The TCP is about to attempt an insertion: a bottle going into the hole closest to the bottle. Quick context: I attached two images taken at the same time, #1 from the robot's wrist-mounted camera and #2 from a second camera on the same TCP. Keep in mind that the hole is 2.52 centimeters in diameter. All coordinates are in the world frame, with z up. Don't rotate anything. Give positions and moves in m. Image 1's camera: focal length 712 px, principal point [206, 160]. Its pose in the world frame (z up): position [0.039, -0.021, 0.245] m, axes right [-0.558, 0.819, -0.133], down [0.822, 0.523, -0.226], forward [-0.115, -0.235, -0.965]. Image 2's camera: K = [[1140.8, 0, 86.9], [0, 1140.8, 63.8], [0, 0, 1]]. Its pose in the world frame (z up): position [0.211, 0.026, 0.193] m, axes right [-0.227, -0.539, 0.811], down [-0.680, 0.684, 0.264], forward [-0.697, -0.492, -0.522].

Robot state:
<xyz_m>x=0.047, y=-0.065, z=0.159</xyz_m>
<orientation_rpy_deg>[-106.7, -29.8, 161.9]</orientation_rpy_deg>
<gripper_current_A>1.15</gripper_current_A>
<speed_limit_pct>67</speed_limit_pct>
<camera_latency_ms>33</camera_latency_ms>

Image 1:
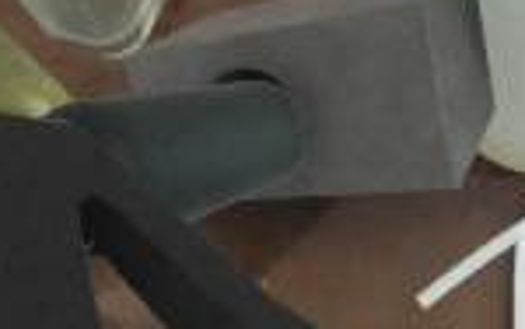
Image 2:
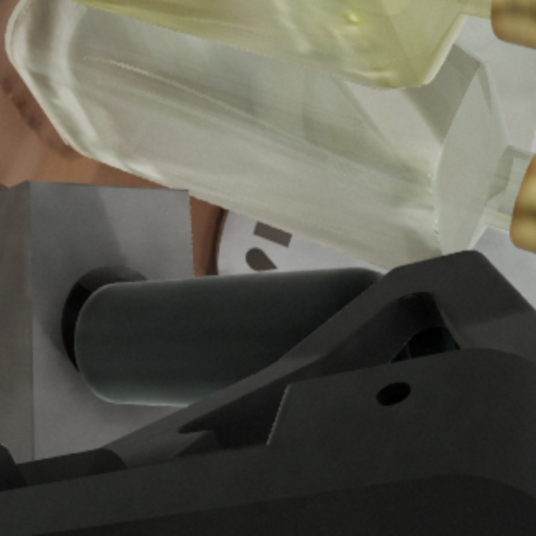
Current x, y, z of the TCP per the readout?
x=0.047, y=-0.065, z=0.159
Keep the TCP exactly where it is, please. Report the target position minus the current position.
x=0.000, y=0.000, z=0.000
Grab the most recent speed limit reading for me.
67%
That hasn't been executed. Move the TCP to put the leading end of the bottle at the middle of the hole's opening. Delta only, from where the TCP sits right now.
x=-0.001, y=-0.004, z=-0.002
